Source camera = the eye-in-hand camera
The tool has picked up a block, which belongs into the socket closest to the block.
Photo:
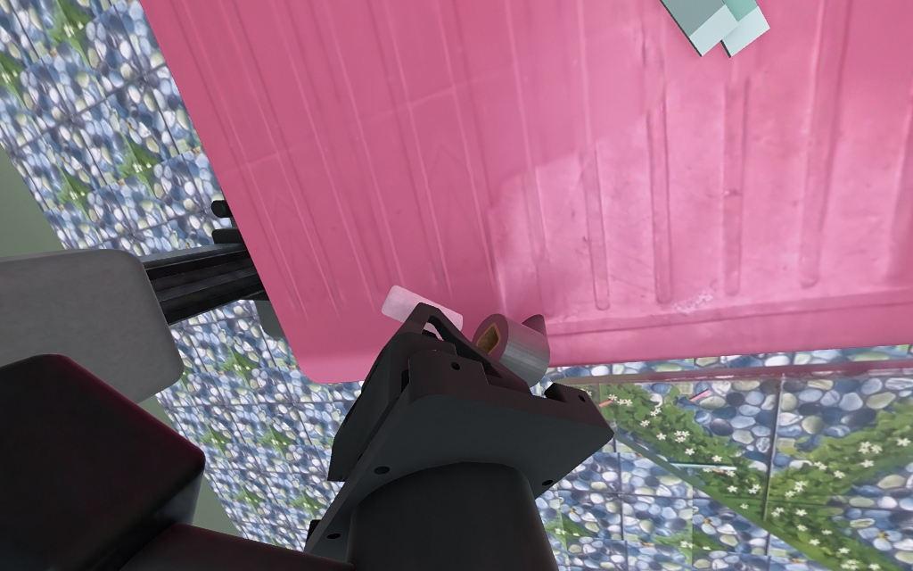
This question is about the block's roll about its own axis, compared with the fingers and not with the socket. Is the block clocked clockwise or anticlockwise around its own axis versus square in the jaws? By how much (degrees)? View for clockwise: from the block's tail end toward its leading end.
7° clockwise

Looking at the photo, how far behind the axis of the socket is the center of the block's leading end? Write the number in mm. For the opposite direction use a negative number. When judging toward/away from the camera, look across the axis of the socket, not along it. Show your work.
Leading end at (457, 329), socket at (487, 342)
Gap along the axis ≈ 21.4 mm
Pushed straight in, it lands at (483, 340)
Its miss has a component of 4.4 px away from the viewer
Scale that way ≈ 0.81 px/mm
Offset = 4.4 / 0.81 = 5.4 mm
Final answer: 5.4

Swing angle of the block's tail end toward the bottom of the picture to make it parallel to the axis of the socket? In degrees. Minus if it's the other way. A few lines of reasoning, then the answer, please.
Leading end at (457, 329)
50 mm back along its center line: (386, 297)
If it were straight, that would be at (387, 299)
The difference has a component of 0.9 px toward the top of the picture
At about 1.68 px/mm, that's 0.9 / 1.68 = 0.5 mm
Its tail end leans asin(0.5 / 50) = 1° that way, so its leading end points toward the bottom of the picture
Final answer: 1

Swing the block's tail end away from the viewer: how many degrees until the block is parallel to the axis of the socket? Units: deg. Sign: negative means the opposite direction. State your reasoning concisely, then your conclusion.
If it were straight, the block would be seen about 64° from end-on
It's seen about 73° from end-on
Its tail end leans 73 - 64 = 9° away from the viewer, so its leading end points toward the viewer
Final answer: -9

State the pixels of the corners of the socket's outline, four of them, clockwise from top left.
(493, 324), (499, 340), (481, 360), (477, 343)

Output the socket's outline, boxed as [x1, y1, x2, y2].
[477, 324, 499, 360]

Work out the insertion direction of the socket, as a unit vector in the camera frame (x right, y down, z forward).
[0.83, 0.42, 0.38]

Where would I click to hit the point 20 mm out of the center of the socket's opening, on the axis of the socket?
(463, 331)

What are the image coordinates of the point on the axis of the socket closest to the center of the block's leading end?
(461, 330)

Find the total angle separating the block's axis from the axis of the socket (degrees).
9
